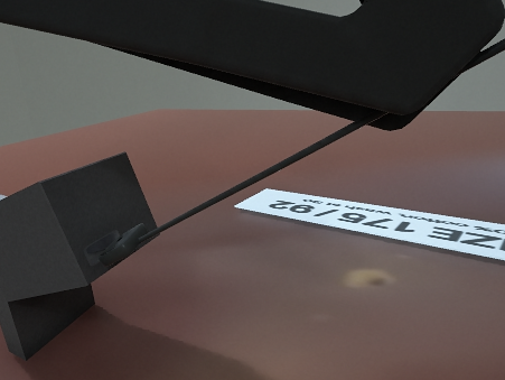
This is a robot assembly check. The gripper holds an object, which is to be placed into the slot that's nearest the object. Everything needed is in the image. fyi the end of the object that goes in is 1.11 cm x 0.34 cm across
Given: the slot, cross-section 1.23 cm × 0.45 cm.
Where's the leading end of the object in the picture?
(110, 252)

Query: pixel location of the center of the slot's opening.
(104, 247)

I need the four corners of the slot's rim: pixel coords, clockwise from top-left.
(85, 248), (115, 230), (122, 246), (92, 265)

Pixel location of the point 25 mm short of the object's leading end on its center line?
(178, 215)

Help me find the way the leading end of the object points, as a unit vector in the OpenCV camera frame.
[-0.67, 0.33, 0.66]

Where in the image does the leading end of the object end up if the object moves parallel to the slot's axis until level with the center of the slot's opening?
(106, 253)

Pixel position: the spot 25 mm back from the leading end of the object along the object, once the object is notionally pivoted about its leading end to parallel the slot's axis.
(190, 231)

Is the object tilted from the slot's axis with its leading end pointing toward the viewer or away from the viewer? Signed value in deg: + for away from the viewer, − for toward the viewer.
5

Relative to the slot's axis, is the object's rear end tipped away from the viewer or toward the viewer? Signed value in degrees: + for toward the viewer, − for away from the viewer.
5

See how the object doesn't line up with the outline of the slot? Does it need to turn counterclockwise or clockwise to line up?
clockwise

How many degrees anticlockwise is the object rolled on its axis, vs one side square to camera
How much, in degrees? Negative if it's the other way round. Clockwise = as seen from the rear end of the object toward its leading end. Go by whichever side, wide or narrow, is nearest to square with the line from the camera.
13

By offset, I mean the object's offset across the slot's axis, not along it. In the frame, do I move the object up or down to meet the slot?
up

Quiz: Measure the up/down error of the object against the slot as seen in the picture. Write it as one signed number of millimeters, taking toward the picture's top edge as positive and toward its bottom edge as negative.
-2 mm

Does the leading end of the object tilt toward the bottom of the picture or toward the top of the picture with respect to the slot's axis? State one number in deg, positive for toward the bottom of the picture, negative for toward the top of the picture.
9

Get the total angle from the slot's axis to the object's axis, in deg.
10
